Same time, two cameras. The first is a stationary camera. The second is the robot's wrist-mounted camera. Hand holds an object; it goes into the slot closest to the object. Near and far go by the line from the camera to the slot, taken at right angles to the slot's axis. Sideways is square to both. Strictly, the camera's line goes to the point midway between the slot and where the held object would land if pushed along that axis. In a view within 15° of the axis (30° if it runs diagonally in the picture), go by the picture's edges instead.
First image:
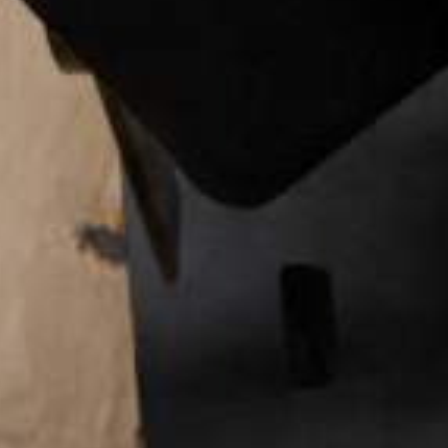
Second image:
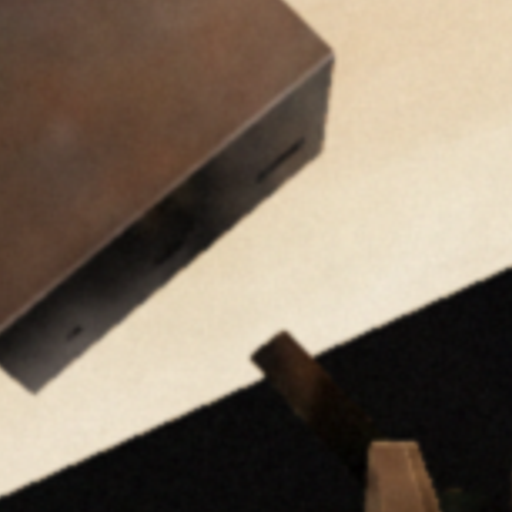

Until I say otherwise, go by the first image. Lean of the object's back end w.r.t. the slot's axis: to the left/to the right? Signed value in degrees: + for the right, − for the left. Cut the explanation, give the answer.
4
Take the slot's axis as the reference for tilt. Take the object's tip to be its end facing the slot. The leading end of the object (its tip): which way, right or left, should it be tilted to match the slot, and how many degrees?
Right, 4°
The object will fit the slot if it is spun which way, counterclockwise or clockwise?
counterclockwise
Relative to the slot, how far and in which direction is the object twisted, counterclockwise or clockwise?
It's twisted 6° clockwise.
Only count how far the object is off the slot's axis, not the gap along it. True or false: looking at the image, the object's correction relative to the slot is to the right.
True
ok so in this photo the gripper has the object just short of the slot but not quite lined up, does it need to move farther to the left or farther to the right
farther to the right
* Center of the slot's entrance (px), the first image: [309, 325]
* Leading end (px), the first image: [173, 239]
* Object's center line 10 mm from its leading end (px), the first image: [154, 177]
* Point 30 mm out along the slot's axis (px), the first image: [238, 153]
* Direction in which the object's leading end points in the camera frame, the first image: [0.13, 0.40, 0.91]
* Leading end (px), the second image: [265, 341]
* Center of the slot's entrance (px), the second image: [179, 245]
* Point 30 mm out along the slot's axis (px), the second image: [304, 382]
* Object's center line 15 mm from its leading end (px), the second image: [327, 408]
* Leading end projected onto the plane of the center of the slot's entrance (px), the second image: [185, 253]
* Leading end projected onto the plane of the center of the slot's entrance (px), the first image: [225, 347]
